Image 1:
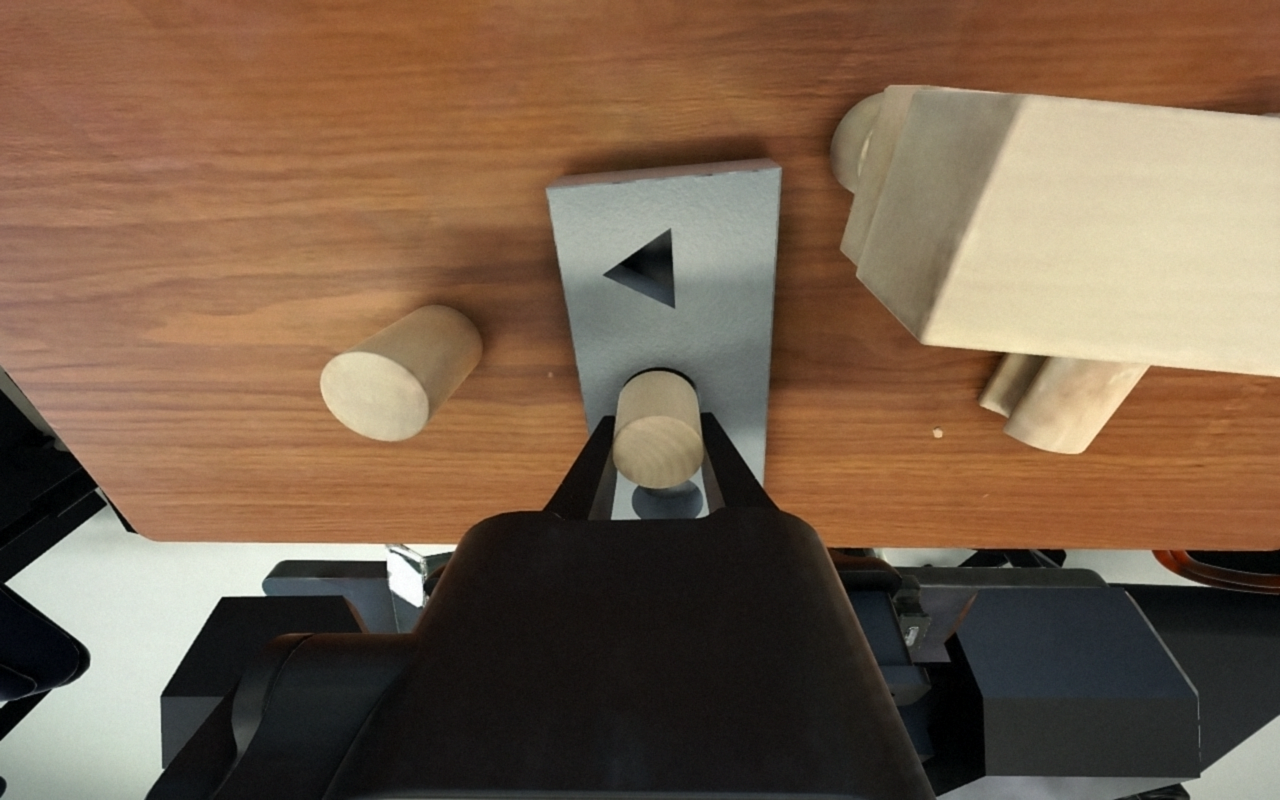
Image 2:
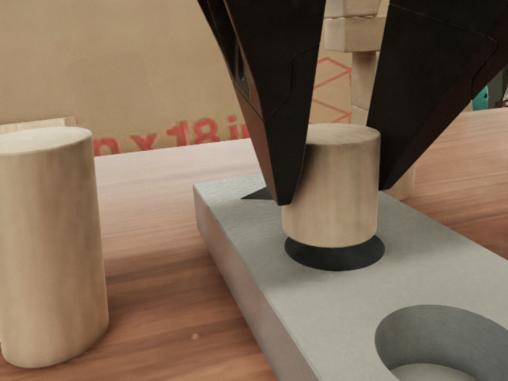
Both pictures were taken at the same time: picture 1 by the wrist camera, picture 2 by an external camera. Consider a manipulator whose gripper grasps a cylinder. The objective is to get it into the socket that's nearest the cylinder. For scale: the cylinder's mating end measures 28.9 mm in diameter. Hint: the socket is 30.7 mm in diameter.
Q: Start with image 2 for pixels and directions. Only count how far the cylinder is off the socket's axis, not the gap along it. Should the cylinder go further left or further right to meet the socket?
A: right
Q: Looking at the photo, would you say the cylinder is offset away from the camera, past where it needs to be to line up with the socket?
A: Yes
